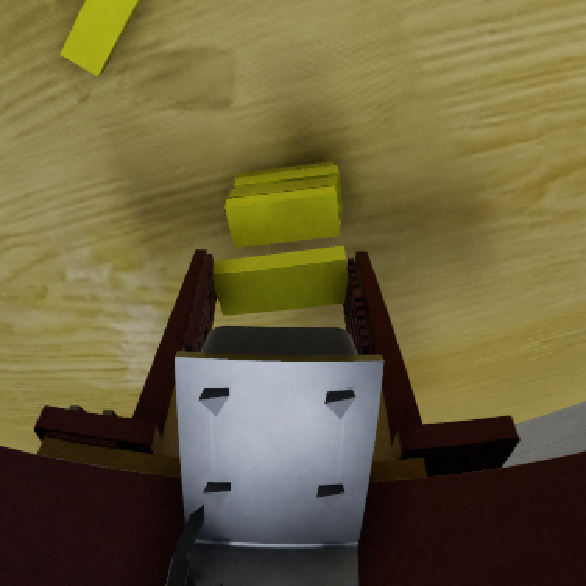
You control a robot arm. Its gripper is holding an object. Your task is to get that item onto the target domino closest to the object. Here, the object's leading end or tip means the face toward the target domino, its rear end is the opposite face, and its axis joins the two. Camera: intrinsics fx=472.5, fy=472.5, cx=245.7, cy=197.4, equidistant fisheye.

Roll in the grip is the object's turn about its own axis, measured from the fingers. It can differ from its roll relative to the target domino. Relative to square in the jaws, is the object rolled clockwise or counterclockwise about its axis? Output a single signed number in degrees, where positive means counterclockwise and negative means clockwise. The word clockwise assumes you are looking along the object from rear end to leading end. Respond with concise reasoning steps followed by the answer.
Across its leading end, its midline runs from [218, 282] to [346, 267]
Square in the fingers, that would run from [217, 274] to [346, 275]
So it's rolled about 10° counterclockwise
Answer: 10
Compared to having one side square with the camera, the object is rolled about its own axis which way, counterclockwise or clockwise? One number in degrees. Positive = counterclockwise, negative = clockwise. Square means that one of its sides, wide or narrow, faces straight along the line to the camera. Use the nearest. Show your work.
Across its leading end, its midline runs from [218, 282] to [346, 267]
Square to the camera, that would run from [217, 274] to [346, 275]
So it's rolled about 10° counterclockwise
Answer: 10
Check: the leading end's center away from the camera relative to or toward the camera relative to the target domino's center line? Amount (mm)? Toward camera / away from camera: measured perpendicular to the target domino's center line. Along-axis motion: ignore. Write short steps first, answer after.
Leading end at [281, 275], target domino at [283, 222]
Gap along the axis ≈ 33.7 mm
Pushed straight on, it lands at [282, 223]
Its miss has a component of 0.9 px away from the camera
Scale that way ≈ 2.07 px/mm
Offset = 0.9 / 2.07 = 0.4 mm
Answer: Away, 0.4 mm
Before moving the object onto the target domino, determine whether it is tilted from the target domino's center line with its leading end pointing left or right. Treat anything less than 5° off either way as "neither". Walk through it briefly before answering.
Leading end at [281, 275]
10 mm back along its center line: [281, 295]
If it were straight, that would be at [281, 294]
The difference has a component of 0.2 px right
At about 3.01 px/mm, that's 0.2 / 3.01 = 0.1 mm
Its rear end leans asin(0.1 / 10) = 1° that way, so its leading end points left
Answer: neither
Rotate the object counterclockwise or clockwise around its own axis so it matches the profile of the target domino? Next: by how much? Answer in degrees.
Clockwise, 1°
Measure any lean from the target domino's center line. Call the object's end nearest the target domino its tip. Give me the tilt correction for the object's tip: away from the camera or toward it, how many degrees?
Away from the camera, 2°
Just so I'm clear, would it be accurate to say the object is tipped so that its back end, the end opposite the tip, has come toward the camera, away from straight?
No
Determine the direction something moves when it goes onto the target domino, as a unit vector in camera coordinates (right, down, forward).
[0.08, -0.50, 0.87]
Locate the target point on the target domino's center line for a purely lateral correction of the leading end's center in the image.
[282, 274]
